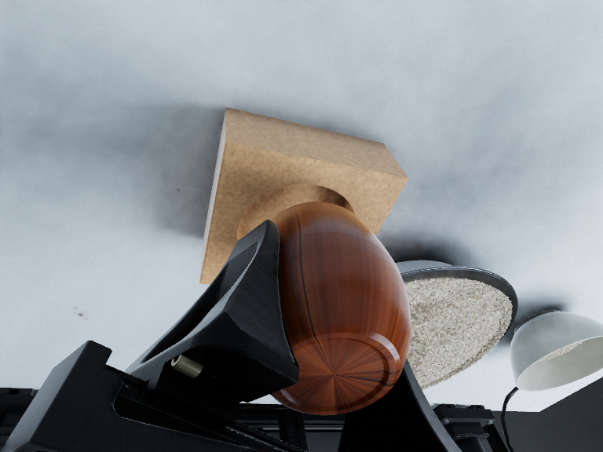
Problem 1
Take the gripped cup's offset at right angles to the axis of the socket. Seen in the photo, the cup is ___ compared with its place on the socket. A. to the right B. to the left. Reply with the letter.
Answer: A

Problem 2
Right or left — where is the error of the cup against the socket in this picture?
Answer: Right

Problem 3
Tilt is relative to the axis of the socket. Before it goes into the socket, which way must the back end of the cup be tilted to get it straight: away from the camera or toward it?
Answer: The back end must be tilted 12° away from the camera.

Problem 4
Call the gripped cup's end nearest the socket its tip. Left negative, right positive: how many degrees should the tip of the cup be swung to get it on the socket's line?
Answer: -4°

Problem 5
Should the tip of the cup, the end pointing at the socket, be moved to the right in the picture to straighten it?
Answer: No

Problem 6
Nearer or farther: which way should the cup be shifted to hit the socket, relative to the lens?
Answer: Farther

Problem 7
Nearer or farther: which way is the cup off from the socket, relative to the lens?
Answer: Nearer
